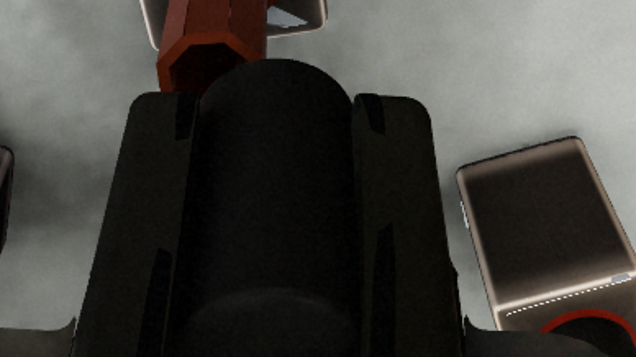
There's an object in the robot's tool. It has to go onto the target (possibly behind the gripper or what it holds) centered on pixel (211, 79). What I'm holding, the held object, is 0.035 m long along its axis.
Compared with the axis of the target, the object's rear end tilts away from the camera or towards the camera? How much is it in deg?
1° away
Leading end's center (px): [275, 127]
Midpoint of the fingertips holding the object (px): [276, 187]
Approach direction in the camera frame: [-0.02, -0.48, 0.88]
